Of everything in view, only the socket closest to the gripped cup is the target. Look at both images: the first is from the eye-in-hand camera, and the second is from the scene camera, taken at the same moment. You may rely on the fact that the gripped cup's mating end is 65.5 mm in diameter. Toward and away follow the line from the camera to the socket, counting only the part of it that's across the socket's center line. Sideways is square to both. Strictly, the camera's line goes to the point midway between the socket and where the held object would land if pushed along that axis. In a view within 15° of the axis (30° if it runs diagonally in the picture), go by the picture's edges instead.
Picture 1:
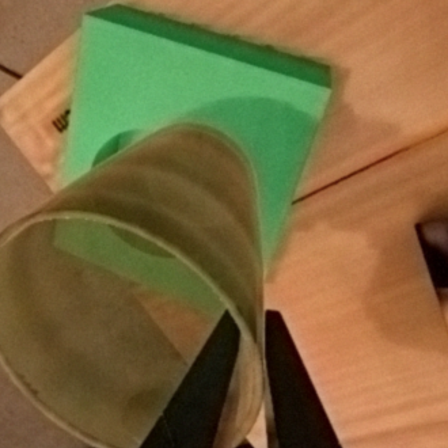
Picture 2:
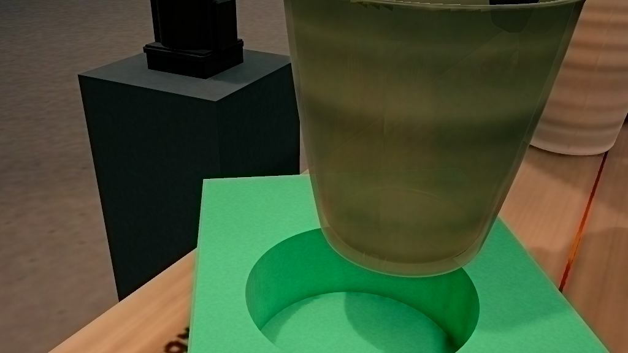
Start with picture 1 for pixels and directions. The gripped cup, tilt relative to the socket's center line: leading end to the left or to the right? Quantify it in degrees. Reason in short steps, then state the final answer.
Leading end at x=196, y=175
50 mm back along its center line: x=153, y=257
If it were straight, that would be at x=153, y=256
The difference has a component of 0.8 px to the right
At about 3.07 px/mm, that's 0.8 / 3.07 = 0.3 mm
Its rear end leans asin(0.3 / 50) = 0° that way
=> 0°
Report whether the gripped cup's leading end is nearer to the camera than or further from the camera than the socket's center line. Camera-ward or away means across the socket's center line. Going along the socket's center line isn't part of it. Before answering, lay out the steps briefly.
Picture 1: leading end at x=196, y=175, socket at x=155, y=195
Picture 2: leading end at x=400, y=231, socket at x=361, y=287
Let g be the gap along the axis, d the offset away from picture 1's camera, and s the offset to the right in picture 1
s ≈ 11.7 mm
In picture 1 it looks -17.0 mm out along the axis: 0.65 g + 0.76 d - 0.03 s = -17.0
In picture 2 it looks 19.7 mm out along the axis: 0.78 g - 0.62 d = 19.7
Solving: g = 4.7 mm, d = -25.9 mm
=> nearer
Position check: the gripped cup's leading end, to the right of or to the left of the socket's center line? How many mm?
11.7 mm right
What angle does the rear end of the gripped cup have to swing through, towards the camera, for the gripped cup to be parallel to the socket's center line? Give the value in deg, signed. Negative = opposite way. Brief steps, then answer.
If it were straight, the gripped cup would be seen about 36° from end-on
It's seen about 36° from end-on
Its rear end leans 36 - 36 = 0°
=> 0
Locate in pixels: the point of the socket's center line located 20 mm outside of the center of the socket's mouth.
x=137, y=222
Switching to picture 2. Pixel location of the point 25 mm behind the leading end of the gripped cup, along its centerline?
x=407, y=165
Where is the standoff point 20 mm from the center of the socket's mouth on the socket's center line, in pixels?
x=364, y=231
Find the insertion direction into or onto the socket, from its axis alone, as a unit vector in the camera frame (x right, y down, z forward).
[-0.02, 0.89, 0.46]
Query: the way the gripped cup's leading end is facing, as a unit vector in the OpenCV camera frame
[-0.02, 0.89, 0.46]
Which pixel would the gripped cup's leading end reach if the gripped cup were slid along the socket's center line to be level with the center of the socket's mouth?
x=398, y=242
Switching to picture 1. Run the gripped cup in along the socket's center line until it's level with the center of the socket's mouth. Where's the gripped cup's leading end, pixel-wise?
x=199, y=170
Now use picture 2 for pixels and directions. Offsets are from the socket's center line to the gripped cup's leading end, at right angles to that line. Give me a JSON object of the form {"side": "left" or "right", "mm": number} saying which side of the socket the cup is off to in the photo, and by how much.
{"side": "right", "mm": 10.8}
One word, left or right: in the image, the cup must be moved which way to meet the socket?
left
